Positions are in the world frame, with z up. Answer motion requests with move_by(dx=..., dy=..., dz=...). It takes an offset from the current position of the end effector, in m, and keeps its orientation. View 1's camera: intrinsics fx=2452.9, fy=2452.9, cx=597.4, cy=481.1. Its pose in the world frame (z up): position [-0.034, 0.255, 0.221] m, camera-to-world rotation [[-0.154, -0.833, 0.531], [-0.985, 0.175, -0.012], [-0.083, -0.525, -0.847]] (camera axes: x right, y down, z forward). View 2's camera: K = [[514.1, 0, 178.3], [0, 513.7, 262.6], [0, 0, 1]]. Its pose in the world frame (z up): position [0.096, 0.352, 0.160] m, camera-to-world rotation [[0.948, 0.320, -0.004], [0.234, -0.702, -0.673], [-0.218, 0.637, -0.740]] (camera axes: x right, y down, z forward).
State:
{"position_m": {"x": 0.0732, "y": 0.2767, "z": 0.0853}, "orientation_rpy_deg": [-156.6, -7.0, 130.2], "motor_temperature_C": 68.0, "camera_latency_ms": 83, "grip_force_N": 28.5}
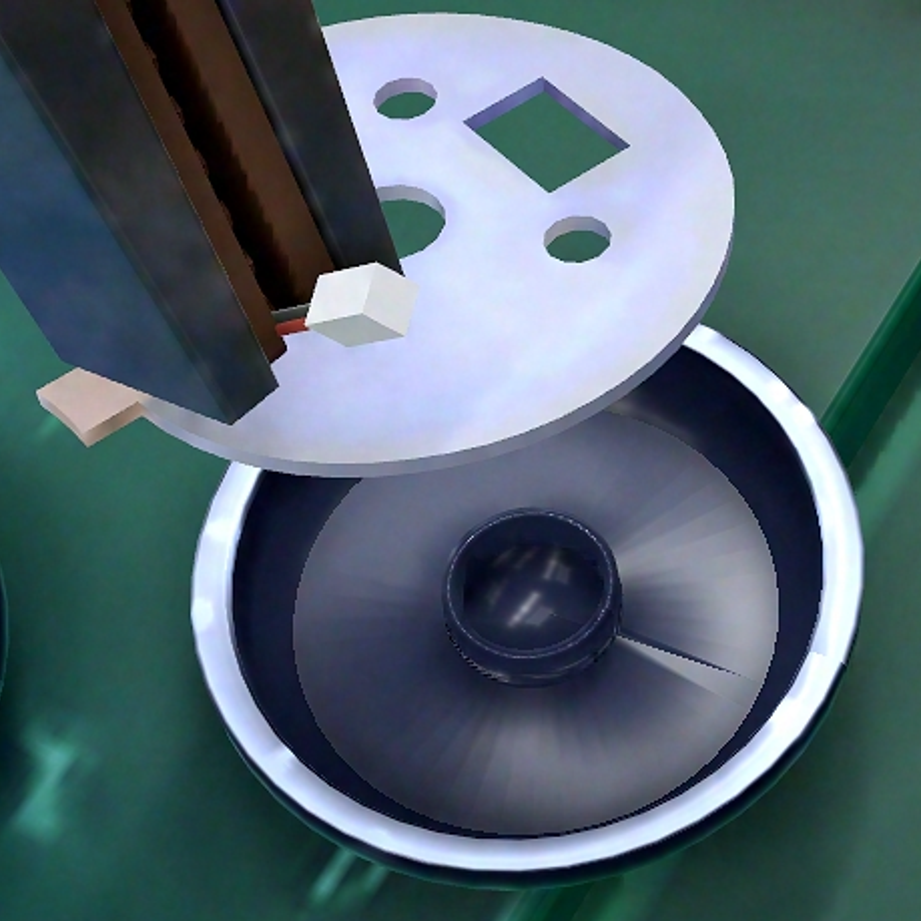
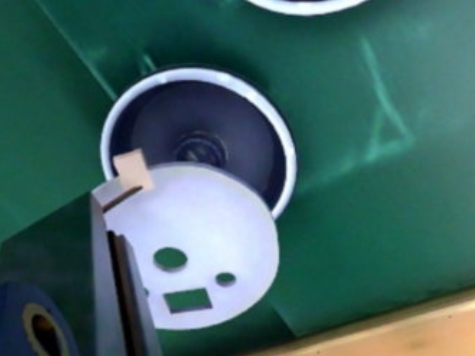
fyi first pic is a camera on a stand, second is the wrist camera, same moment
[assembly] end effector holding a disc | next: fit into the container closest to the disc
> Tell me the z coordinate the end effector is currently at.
0.0853

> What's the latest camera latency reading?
83 ms

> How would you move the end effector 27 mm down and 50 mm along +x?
move_by(dx=0.0500, dy=0.0000, dz=-0.0270)
